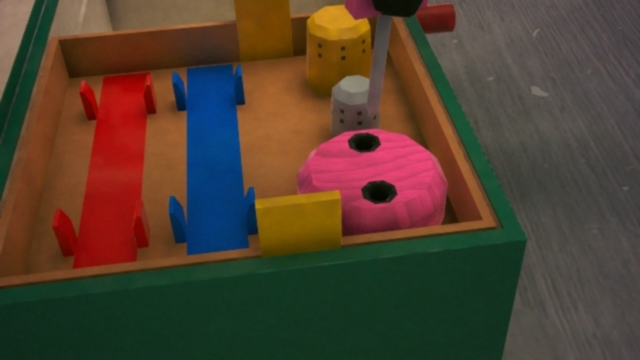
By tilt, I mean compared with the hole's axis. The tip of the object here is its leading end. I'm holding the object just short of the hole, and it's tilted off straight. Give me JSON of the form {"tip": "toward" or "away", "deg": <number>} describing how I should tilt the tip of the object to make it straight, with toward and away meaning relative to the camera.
{"tip": "toward", "deg": 3}
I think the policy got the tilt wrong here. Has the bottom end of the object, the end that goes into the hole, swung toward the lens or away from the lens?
away
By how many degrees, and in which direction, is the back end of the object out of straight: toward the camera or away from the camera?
3°, toward the camera
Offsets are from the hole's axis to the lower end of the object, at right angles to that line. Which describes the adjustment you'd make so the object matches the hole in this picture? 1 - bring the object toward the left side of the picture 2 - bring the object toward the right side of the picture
1
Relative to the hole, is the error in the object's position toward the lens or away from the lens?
Away from the lens
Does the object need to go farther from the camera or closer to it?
Closer to the camera, by 0.8 mm.
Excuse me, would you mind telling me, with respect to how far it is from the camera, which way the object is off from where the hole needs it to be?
Too far from the camera
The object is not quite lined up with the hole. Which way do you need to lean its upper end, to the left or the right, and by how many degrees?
To the left, 5°
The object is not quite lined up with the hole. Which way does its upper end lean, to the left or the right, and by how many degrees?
To the right, 5°
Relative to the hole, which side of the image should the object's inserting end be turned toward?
Right
